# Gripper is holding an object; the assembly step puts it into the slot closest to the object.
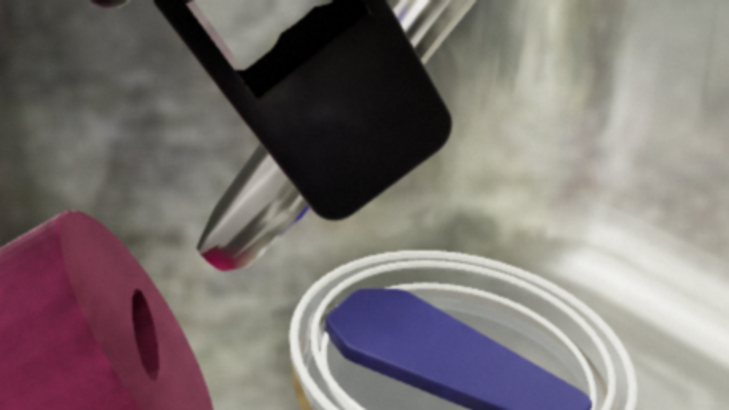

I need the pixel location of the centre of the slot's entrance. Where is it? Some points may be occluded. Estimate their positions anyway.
[145, 332]
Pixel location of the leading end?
[211, 257]
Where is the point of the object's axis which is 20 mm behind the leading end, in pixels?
[295, 160]
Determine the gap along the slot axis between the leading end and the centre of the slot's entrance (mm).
16.3 mm
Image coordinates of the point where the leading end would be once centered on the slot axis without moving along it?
[232, 284]
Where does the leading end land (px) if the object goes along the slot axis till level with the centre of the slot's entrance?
[121, 307]
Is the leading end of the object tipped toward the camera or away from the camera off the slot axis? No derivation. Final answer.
Away
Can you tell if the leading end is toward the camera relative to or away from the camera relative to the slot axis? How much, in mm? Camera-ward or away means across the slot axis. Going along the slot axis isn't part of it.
Toward, 4.5 mm
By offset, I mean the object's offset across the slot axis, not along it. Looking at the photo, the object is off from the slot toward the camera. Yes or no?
Yes
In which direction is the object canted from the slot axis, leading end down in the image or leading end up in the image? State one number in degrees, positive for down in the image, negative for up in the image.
18.9
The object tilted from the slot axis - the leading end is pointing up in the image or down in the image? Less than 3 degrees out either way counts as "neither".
Down
